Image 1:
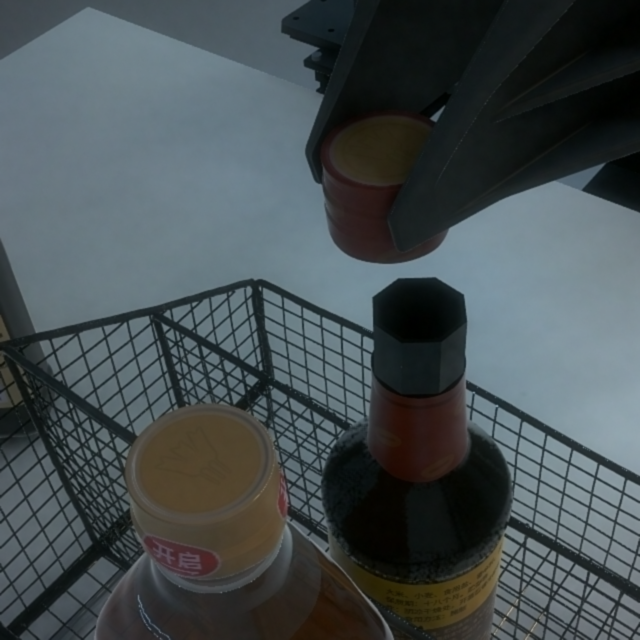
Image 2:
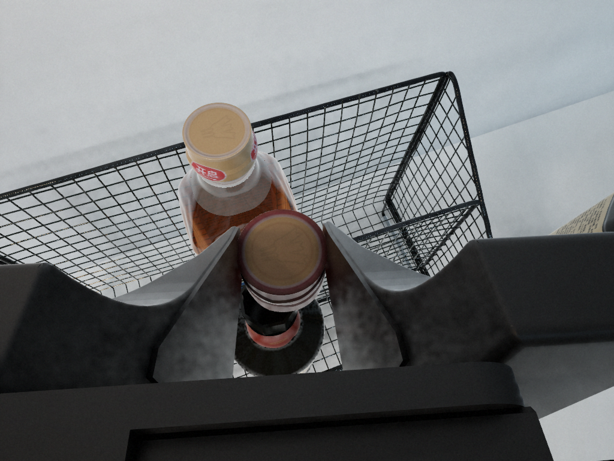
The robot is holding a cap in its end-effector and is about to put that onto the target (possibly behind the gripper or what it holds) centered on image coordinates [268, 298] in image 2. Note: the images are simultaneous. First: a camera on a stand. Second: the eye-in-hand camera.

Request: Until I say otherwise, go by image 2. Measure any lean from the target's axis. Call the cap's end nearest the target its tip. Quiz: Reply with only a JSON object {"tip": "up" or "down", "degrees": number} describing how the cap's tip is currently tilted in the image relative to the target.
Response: {"tip": "down", "degrees": 2}
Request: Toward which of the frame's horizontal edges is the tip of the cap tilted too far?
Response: Toward the bottom edge
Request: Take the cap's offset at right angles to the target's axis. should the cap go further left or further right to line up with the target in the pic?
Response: further left
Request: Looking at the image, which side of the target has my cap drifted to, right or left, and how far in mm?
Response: Right, 7.8 mm
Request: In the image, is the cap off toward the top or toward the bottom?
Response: Top
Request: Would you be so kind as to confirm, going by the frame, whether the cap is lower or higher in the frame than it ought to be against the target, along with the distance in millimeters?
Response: Higher, 4.0 mm
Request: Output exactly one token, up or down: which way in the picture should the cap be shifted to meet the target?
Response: down
